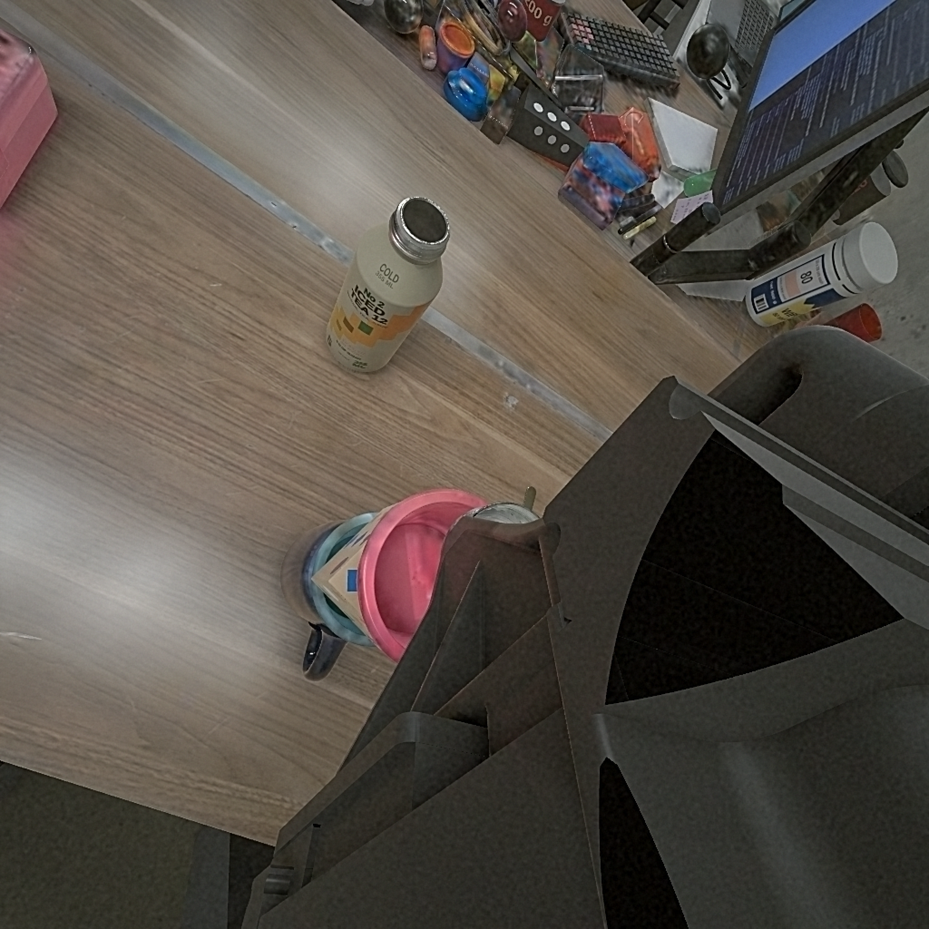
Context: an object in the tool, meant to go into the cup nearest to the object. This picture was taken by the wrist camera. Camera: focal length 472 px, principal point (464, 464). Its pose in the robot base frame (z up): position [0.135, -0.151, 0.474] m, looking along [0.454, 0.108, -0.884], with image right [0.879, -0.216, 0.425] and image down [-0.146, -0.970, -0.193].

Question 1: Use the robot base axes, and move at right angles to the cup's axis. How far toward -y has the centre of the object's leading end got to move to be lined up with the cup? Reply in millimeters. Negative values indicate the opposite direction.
5.8

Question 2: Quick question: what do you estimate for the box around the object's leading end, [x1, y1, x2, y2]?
[438, 507, 533, 615]

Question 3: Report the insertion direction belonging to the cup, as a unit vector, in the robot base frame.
[0.00, 0.00, -1.00]

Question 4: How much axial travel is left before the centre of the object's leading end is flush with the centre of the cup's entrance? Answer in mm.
24.9 mm

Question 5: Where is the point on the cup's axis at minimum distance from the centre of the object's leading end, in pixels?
(480, 580)

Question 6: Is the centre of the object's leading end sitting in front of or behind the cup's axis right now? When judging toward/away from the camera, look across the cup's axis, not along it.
Behind

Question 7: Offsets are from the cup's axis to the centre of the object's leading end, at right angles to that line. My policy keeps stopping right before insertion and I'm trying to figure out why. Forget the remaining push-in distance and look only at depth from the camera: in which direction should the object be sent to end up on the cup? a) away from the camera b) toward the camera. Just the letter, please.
b

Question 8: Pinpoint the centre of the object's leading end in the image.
(488, 560)

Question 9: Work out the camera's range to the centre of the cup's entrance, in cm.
18.8 cm

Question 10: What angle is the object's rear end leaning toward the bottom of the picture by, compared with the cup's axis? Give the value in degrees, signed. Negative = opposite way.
2

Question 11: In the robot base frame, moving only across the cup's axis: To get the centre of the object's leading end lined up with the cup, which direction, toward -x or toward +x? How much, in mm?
4.7 mm -x

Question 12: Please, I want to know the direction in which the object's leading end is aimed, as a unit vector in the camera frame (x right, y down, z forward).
[-0.41, 0.16, 0.90]

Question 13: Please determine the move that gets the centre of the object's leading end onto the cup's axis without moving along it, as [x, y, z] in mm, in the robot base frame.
[-4.7, -5.8, 0.0]

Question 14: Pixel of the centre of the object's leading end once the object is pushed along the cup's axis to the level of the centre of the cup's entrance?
(458, 561)

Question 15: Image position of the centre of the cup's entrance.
(450, 579)
